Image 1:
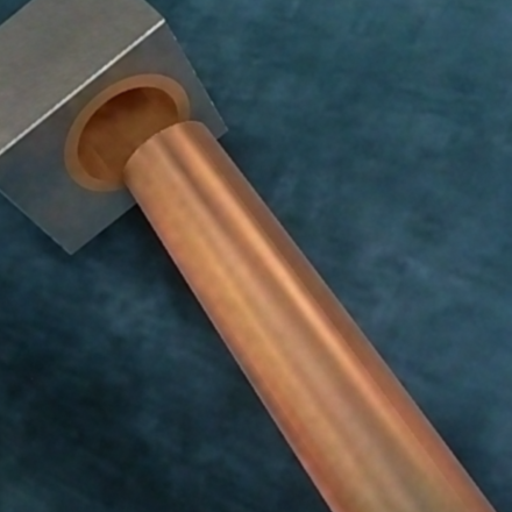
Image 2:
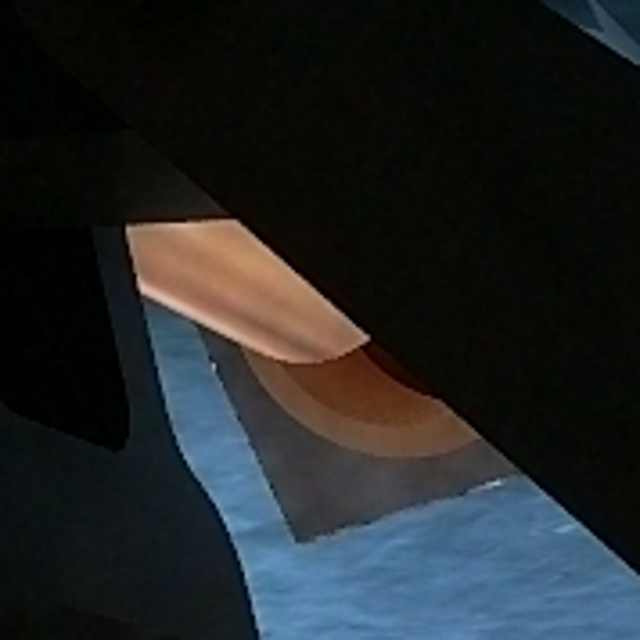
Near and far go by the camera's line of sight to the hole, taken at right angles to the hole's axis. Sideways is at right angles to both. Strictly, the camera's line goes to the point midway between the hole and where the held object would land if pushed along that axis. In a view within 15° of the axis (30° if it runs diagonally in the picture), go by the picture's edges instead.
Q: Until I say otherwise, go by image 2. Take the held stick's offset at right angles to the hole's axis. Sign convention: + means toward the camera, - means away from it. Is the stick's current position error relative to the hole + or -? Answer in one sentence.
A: The error is -.

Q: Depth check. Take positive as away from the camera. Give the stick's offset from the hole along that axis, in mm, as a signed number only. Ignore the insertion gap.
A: +5

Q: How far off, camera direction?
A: 5 mm too far from the camera.

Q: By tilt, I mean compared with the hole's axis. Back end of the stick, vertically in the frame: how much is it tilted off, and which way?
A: 15.9°, up

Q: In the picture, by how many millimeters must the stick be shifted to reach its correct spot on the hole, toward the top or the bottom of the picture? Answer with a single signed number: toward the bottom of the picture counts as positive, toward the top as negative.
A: +6 mm

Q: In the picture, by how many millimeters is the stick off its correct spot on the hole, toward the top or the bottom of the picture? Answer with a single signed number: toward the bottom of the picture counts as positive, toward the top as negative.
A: -6 mm

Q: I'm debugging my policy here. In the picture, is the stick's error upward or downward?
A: Upward
